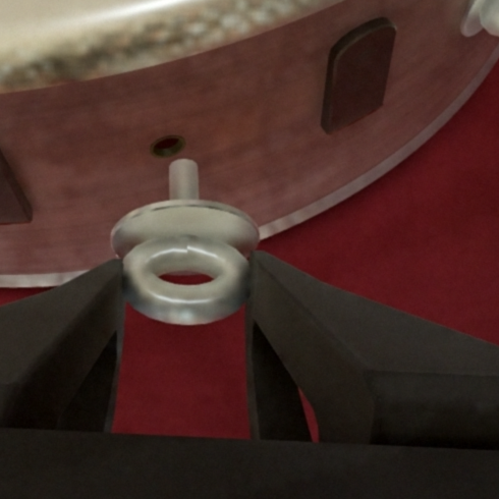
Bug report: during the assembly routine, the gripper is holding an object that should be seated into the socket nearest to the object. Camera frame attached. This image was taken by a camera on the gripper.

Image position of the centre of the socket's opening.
(168, 147)
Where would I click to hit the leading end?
(183, 166)
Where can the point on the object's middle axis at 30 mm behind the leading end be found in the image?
(187, 314)
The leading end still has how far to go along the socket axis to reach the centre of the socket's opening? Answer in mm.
10.3 mm
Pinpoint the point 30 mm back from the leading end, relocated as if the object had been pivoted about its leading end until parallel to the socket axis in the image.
(225, 310)
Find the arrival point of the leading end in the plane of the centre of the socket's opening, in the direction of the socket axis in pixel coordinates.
(171, 125)
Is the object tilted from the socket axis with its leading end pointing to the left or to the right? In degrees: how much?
right, 12°
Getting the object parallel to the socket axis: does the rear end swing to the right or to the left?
right
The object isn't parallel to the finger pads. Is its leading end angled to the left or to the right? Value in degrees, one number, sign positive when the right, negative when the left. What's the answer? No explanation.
-4
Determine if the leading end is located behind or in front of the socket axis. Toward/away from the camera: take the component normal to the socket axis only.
in front
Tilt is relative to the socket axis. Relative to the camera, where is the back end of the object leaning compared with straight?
Toward the camera
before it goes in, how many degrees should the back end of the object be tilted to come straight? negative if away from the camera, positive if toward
-3°
